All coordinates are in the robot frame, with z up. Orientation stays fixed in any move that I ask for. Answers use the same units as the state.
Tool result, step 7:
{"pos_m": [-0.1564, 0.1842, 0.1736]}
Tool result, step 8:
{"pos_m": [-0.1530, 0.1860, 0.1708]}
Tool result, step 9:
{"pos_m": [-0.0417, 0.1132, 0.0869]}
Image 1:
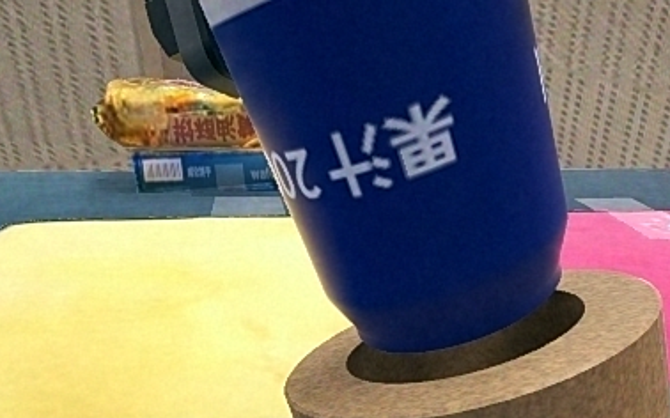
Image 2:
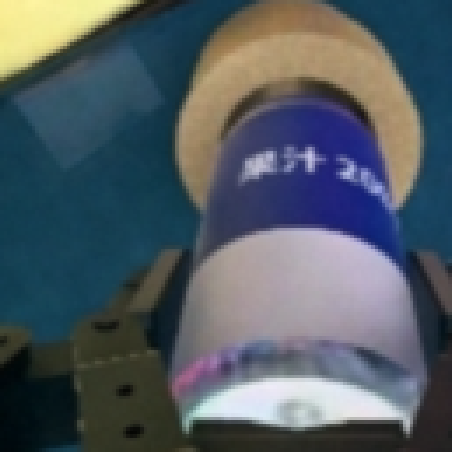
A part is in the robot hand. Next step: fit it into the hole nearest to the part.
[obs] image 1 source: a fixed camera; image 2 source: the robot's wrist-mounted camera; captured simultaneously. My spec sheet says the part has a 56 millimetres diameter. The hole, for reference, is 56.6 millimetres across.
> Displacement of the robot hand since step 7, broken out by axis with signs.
[0.1147, -0.0710, -0.0867]
